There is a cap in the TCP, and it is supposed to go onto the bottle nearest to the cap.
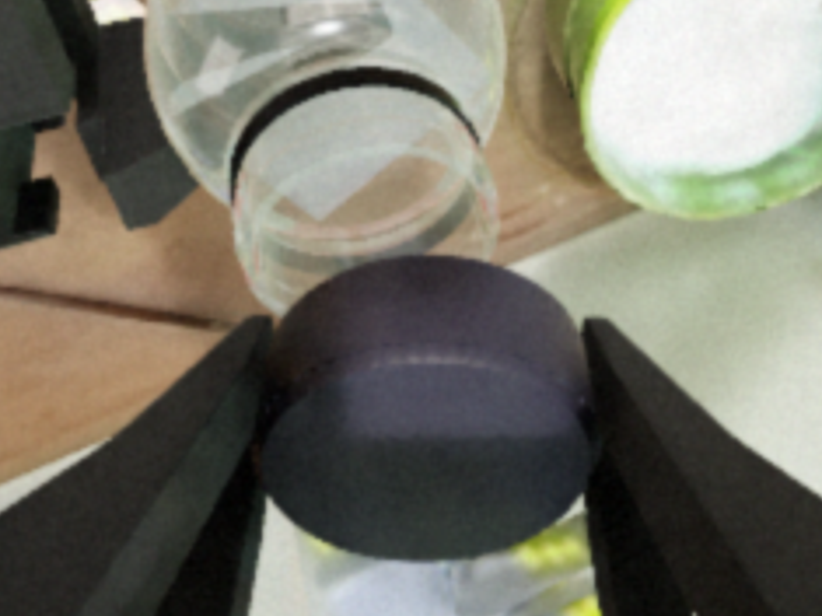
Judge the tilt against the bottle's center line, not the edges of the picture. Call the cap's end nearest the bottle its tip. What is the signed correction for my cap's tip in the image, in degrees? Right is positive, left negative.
-11.2°

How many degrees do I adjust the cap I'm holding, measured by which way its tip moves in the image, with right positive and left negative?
-11.2°

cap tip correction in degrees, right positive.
-11.2

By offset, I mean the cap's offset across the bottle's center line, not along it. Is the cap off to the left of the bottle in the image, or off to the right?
It's off to the right.

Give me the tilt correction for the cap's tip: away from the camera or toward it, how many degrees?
Toward the camera, 4.3°
